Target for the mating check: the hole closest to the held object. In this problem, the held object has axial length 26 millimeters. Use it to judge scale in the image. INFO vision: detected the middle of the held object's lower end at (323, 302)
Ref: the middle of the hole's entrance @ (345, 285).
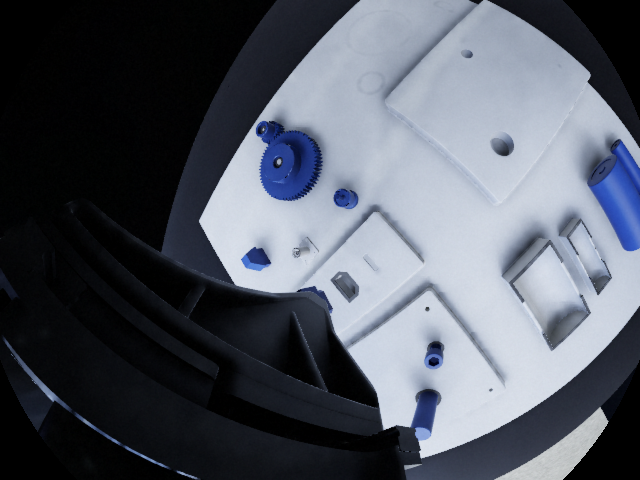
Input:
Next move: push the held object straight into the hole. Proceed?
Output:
No. Swing the held object's rear end 7.6° down in the image, pivoting on its leading end. Move the held object 2.3 mm up in the image. Then push it straight in.
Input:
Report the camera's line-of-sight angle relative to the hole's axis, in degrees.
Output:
27.6°
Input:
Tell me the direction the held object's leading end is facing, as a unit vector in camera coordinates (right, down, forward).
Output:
[0.47, 0.06, 0.88]
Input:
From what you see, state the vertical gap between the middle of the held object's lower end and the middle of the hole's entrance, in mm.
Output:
35.6 mm
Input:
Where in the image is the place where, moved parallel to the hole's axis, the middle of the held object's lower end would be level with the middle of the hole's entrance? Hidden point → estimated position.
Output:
(346, 288)
